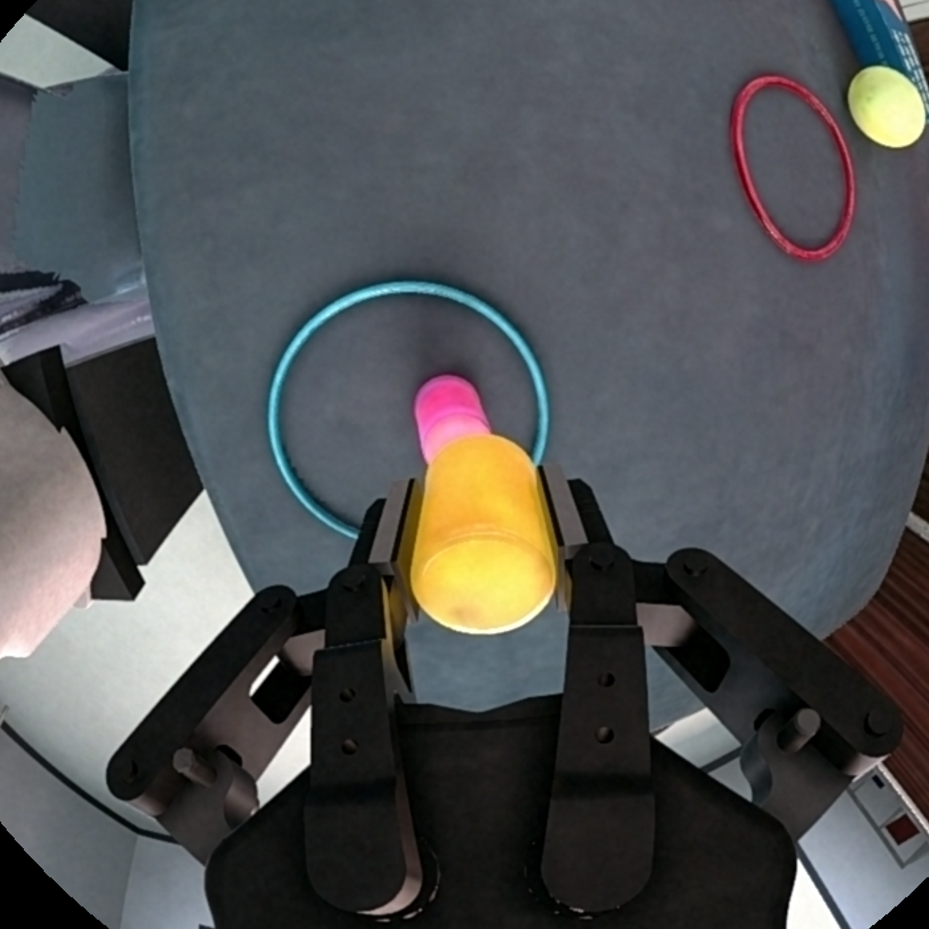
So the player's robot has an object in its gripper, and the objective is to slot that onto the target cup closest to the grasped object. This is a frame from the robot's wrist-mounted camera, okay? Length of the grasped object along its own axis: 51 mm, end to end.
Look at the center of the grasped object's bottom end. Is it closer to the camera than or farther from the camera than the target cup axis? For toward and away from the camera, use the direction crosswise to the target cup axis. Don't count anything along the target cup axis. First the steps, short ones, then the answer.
Leading end at [481, 485], target cup at [459, 448]
Gap along the axis ≈ 28.4 mm
Pushed straight on, it lands at [469, 452]
Its miss has a component of 7.0 px farther from the camera
Scale that way ≈ 2.34 px/mm
Offset = 7.0 / 2.34 = 3.0 mm
Answer: Farther
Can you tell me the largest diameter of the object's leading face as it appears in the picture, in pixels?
111 px
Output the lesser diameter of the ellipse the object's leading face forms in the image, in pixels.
98 px
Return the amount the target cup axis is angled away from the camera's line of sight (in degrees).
24 degrees
